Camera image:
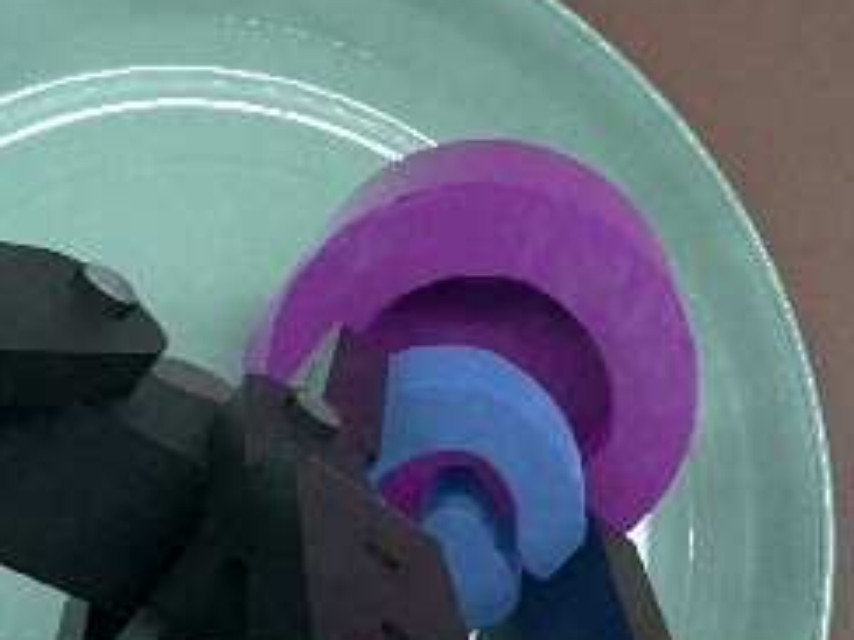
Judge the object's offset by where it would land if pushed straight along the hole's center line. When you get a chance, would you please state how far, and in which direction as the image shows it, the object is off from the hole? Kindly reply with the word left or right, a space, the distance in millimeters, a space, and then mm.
left 3.1 mm

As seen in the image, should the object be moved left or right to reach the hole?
Right

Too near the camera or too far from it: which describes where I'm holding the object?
Too far from it.

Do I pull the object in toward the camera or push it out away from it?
Pull it in toward the camera, 5.1 mm.
